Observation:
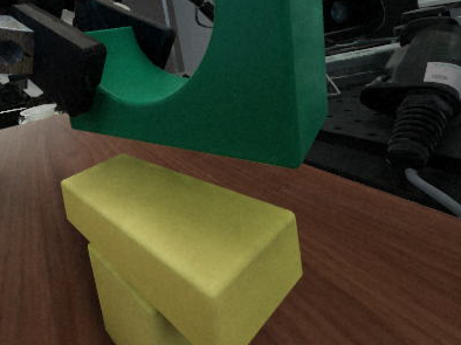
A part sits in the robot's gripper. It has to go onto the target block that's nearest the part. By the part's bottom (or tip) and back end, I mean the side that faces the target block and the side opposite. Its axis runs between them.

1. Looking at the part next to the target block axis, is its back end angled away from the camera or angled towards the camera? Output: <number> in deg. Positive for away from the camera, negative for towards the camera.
-2
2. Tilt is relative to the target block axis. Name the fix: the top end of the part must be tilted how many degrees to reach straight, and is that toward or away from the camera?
2 degrees away from the camera
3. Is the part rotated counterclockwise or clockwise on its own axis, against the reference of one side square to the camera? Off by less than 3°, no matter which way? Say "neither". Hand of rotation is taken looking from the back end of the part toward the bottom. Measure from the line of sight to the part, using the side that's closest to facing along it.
clockwise
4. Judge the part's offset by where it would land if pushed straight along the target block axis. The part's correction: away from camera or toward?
Toward the camera.
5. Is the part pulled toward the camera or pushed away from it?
pushed
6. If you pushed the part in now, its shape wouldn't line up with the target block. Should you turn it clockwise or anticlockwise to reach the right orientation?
Turn it clockwise.
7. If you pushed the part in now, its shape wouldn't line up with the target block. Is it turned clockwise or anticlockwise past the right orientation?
It's turned anticlockwise past it.
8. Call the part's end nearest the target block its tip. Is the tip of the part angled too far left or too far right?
Too far left
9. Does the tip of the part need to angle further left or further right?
Further right
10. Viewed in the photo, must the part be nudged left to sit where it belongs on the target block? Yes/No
Yes
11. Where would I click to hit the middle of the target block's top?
[147, 191]
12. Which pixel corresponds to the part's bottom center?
[176, 124]
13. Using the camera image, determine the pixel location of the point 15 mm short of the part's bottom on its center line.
[168, 71]
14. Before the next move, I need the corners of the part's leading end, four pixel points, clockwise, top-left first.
[70, 129], [128, 105], [330, 116], [299, 173]
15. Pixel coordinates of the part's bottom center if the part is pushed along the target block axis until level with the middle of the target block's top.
[187, 183]
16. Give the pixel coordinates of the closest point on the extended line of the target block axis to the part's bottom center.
[135, 133]
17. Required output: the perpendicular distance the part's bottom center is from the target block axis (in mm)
11.5
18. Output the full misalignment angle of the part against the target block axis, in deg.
2
